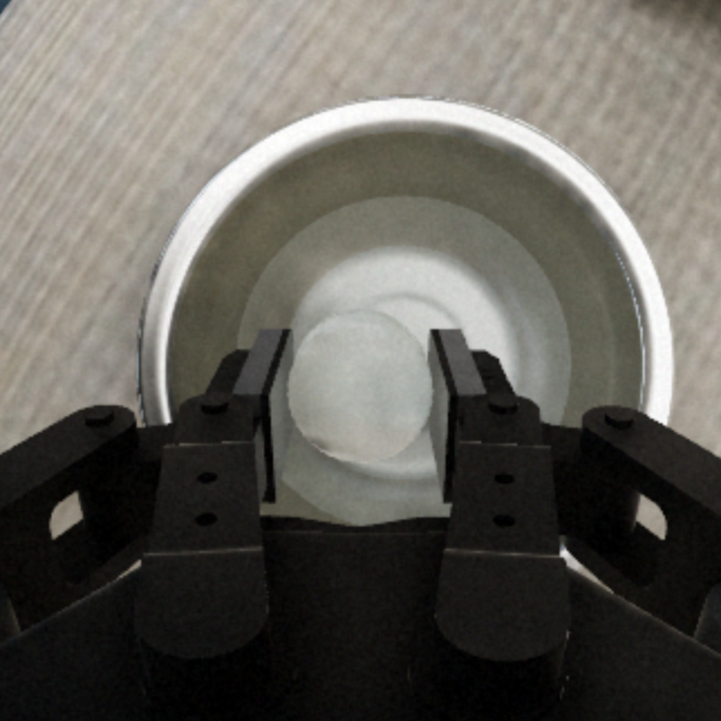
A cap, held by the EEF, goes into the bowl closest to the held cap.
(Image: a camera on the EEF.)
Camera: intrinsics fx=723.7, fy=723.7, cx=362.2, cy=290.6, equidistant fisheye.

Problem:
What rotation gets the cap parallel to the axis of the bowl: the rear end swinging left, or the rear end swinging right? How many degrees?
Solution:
right, 1°
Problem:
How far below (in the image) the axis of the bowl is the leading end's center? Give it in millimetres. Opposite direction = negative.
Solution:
1
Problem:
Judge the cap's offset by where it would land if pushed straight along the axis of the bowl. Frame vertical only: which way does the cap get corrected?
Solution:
Toward the top
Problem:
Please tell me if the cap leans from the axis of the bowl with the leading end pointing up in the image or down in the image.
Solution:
up
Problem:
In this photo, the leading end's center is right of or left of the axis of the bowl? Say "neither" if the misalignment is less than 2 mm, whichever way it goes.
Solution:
left
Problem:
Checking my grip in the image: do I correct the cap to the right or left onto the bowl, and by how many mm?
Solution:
Right, 12 mm
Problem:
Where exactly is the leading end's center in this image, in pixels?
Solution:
(360, 376)
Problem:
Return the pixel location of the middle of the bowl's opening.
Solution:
(412, 370)
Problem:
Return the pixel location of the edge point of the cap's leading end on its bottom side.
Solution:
(361, 442)
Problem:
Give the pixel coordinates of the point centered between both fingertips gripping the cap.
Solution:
(360, 381)
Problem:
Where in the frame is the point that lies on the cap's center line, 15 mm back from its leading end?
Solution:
(359, 393)
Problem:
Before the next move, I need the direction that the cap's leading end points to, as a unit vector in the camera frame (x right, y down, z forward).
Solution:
[0.02, -0.11, 0.99]
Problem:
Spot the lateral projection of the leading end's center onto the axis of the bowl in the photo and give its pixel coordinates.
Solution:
(415, 372)
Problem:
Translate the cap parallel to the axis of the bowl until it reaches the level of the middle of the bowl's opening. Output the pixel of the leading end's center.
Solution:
(361, 374)
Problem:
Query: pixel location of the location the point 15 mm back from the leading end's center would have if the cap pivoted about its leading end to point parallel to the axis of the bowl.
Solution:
(360, 380)
